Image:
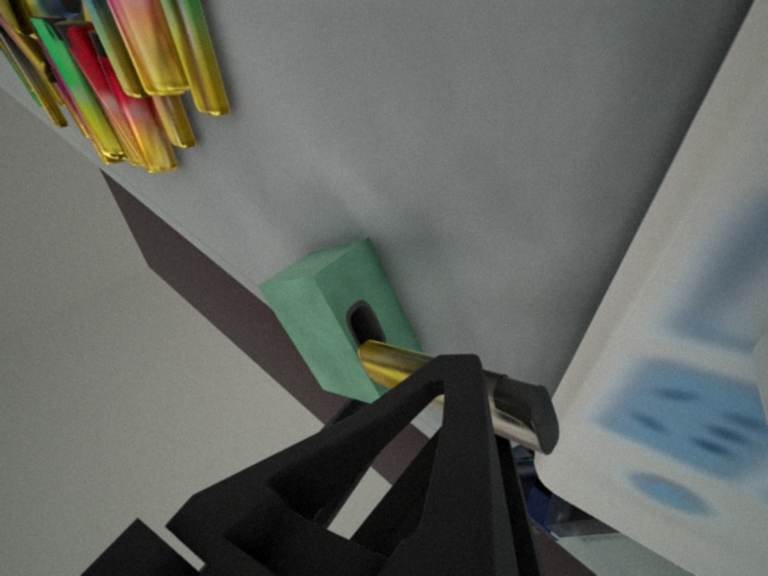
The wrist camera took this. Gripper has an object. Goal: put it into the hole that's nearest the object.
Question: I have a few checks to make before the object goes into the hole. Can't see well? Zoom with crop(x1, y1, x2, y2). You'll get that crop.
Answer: crop(290, 300, 460, 470)
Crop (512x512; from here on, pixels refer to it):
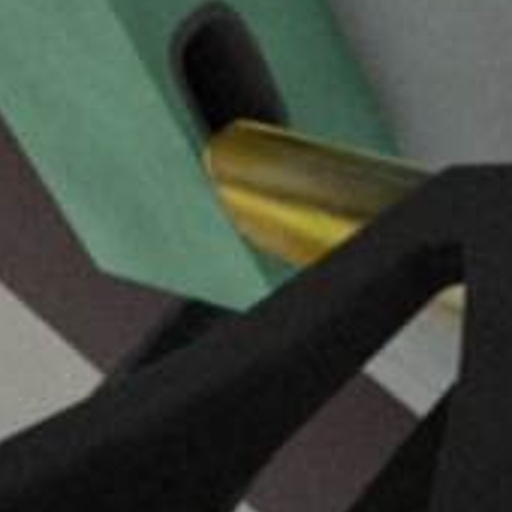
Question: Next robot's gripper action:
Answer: Swing the object's back end 6° up in the image and 7° away from the camera, pivoting on its leading end. Shift the object 14 mm up in the image and 2 mm away from the camera. Then slide it straight in.
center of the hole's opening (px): (232, 92)
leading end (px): (242, 181)
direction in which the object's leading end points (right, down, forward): [-0.60, -0.01, 0.80]
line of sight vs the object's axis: 37°
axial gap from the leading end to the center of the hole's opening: 7 mm
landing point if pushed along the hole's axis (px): (213, 177)
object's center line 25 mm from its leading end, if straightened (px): (367, 199)
